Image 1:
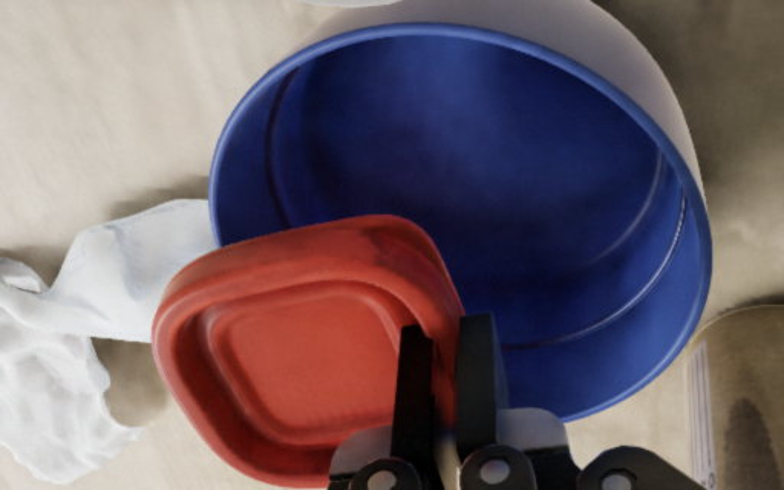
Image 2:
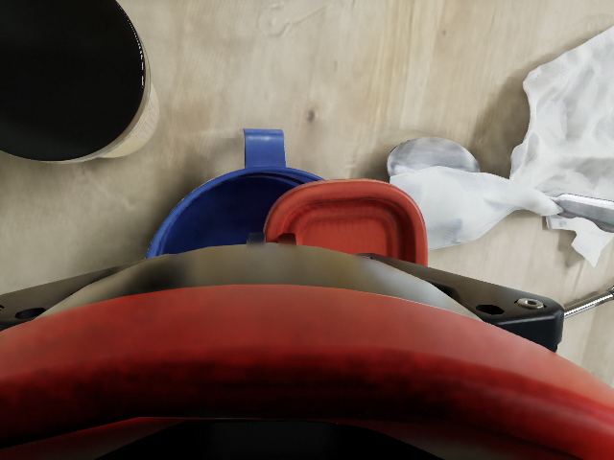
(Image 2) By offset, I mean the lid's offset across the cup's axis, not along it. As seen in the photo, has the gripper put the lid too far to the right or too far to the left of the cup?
It has put it too far to the right.
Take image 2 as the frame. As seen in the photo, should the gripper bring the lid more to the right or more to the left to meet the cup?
It should bring it more to the left.
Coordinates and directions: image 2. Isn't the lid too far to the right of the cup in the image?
Yes
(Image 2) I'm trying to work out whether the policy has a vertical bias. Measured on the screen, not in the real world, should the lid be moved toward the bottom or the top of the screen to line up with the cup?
Bottom
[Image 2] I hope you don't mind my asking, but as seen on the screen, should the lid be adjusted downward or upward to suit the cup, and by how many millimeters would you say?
Downward, 13 mm
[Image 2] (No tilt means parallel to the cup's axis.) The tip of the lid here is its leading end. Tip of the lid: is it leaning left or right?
Right.
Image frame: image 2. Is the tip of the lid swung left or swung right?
It's swung right.
